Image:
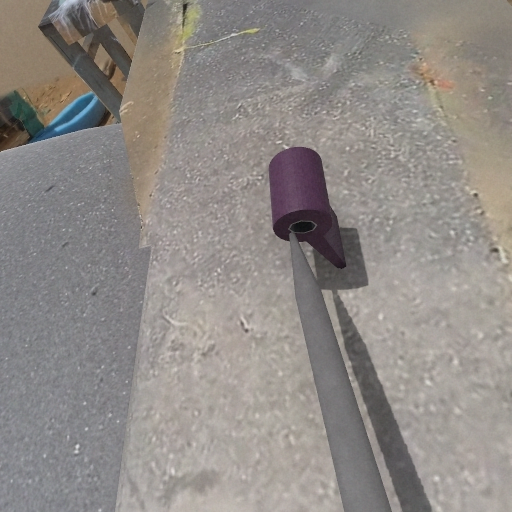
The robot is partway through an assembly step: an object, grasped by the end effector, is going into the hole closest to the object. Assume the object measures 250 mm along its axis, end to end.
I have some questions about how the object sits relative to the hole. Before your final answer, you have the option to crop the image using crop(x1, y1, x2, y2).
crop(230, 220, 340, 330)
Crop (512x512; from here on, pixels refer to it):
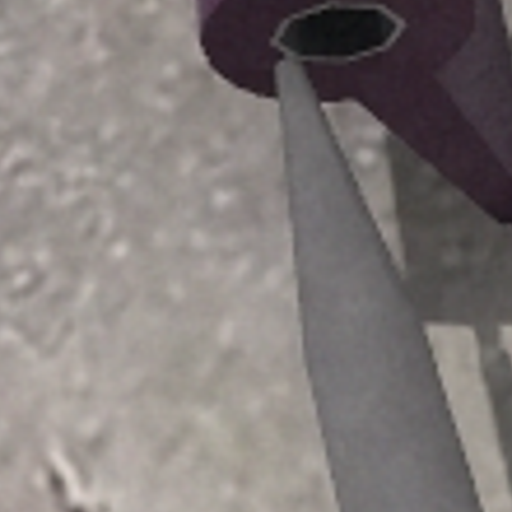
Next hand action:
Swing the object's rear end 7 deg left and 10 deg farther from the camera, pivoting on its leading end. Move the object 3.9 mm right and 1.5 mm closer to the camera. Then guide it straight in.
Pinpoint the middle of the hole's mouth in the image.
[337, 33]
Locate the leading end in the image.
[288, 65]
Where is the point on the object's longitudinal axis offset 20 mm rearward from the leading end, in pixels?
[346, 280]
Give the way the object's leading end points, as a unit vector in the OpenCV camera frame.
[-0.12, -0.77, 0.63]
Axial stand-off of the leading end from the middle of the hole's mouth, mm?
1.4 mm
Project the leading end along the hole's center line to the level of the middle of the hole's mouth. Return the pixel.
[286, 50]
